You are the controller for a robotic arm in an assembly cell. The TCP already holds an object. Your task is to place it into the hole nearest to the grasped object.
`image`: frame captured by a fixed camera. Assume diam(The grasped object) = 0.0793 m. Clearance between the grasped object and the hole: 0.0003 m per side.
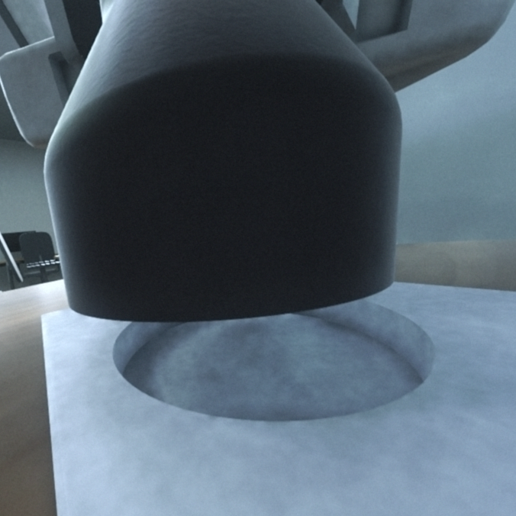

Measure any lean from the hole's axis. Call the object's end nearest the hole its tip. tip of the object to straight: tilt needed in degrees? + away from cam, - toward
+4°

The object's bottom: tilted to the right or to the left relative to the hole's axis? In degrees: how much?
Left, 1°
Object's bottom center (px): [215, 280]
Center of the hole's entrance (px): [246, 321]
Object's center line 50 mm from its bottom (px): [200, 88]
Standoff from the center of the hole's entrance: 13.7 mm
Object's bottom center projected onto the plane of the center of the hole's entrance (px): [219, 324]
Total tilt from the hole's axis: 4°
